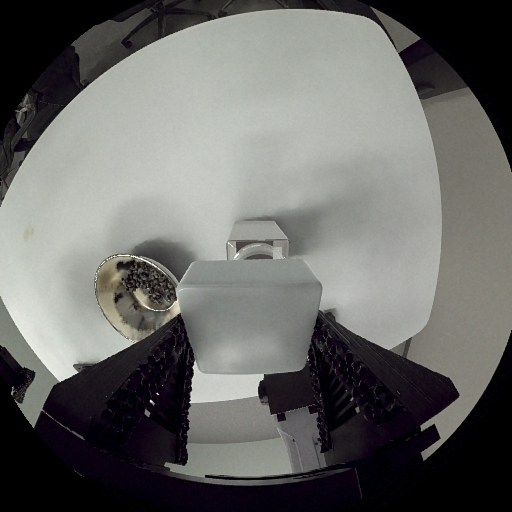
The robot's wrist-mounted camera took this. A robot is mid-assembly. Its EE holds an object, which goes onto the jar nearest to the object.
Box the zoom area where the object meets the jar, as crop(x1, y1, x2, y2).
crop(130, 130, 360, 360)
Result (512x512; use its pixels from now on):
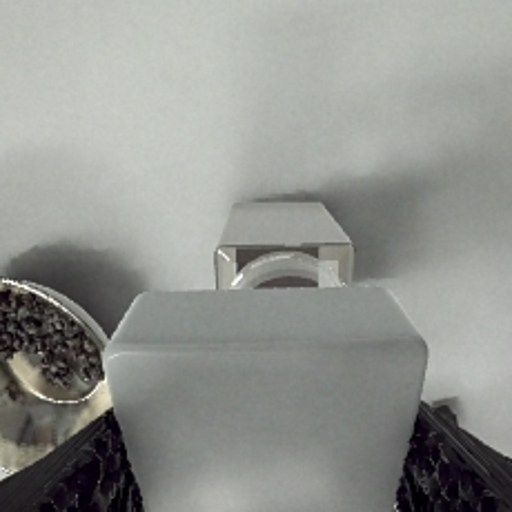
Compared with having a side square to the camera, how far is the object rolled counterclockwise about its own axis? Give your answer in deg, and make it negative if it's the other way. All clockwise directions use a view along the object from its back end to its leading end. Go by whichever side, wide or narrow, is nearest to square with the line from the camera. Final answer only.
0
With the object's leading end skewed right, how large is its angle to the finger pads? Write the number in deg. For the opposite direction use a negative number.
-1
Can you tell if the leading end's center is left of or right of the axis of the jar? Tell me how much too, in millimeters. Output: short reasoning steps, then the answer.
Leading end at (266, 398), jar at (289, 332)
Gap along the axis ≈ 59.0 mm
Pushed straight on, it lands at (264, 304)
Its miss has a component of 22.9 px left
Scale that way ≈ 2.66 px/mm
Offset = 22.9 / 2.66 = 8.6 mm
Answer: Left, 8.6 mm
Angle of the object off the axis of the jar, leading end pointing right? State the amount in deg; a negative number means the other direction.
0
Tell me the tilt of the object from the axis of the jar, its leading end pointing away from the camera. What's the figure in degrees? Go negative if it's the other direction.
-2
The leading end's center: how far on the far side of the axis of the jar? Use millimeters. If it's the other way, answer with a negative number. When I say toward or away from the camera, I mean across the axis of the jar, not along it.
-12.6
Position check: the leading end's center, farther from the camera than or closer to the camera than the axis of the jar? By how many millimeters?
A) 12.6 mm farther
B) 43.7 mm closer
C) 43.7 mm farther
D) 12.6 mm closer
D
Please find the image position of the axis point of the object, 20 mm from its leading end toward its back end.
(268, 454)
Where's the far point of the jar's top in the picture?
(293, 389)
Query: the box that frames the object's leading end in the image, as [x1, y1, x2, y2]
[130, 284, 396, 477]
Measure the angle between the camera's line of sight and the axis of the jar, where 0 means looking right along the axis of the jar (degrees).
27 deg
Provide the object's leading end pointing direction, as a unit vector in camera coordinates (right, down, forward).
[-0.05, -0.37, 0.93]
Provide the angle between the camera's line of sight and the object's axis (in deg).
37 deg
